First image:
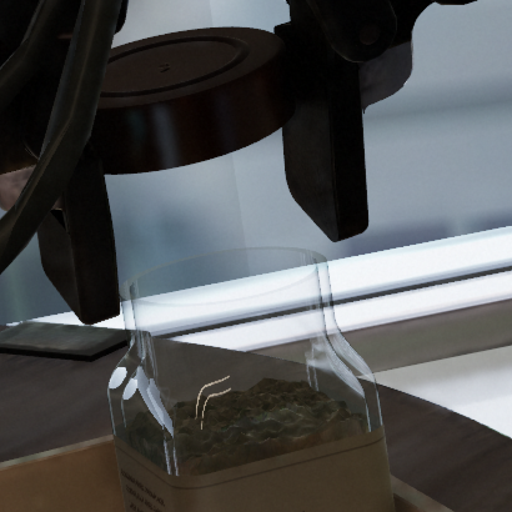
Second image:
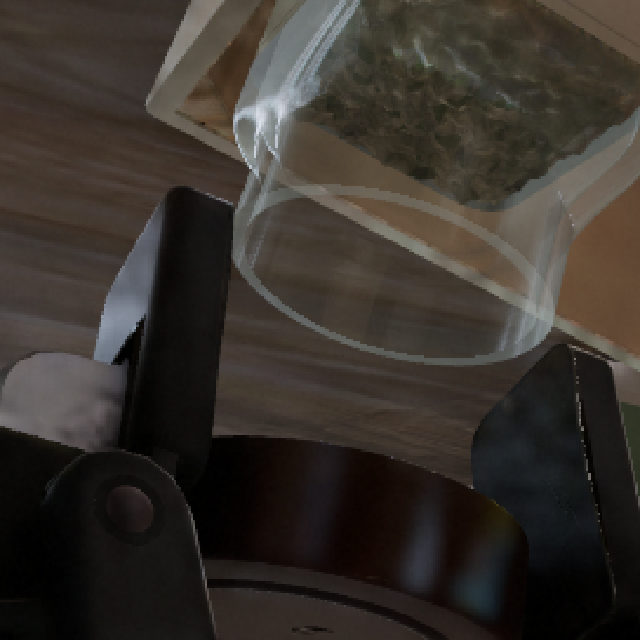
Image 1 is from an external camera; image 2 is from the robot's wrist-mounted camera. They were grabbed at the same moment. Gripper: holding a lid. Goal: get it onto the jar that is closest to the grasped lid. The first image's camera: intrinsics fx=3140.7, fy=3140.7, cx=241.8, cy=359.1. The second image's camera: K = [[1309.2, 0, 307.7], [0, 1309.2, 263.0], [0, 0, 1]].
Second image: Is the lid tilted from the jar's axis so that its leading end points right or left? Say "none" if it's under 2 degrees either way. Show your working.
Leading end at (325, 520)
10 mm back along its center line: (309, 610)
If it were straight, that would be at (298, 608)
The difference has a component of 10.3 px right
At about 9.53 px/mm, that's 10.3 / 9.53 = 1.1 mm
Its back end leans asin(1.1 / 10) = 6° that way, so its leading end points left
So: left

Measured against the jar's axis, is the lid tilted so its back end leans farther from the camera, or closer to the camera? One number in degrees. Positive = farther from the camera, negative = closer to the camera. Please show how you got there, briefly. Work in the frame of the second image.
If it were straight, the lid would be seen about 72° from end-on
It's seen about 71° from end-on
Its back end leans 72 - 71 = 1° closer to the camera, so its leading end points farther from the camera
So: -1

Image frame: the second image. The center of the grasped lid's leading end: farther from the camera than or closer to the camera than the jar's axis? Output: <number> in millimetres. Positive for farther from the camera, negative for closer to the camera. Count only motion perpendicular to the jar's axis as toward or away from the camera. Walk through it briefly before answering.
The second image: leading end at (325, 520), jar at (387, 283)
The first image: leading end at (176, 130), jar at (223, 276)
Let g be the gap along the axis, d the offset away from the second image's camera, and s the offset to the right in the second image
s ≈ 0.9 mm
In the second image it looks 26.7 mm out along the axis: 0.88 g + 0.47 d = 26.7
In the first image it looks -4.4 mm across the axis (right is positive): -0.66 d - 0.76 s = -4.4
Solving: g = 27.3 mm, d = 5.6 mm
So: +5.6
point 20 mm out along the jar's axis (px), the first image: (207, 169)
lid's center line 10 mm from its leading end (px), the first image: (165, 78)
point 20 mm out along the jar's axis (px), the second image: (340, 439)
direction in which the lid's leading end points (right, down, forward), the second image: [0.17, -0.85, 0.50]
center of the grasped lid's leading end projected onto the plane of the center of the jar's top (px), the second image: (388, 307)
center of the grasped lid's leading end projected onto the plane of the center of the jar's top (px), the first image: (198, 274)

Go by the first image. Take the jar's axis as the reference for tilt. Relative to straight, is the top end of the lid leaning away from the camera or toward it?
It leans 5 degrees toward the camera.

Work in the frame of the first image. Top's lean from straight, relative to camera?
5° toward the camera.

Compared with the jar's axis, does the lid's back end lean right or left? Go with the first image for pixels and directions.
left

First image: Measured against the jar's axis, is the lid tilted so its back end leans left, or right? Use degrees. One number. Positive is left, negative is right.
+4
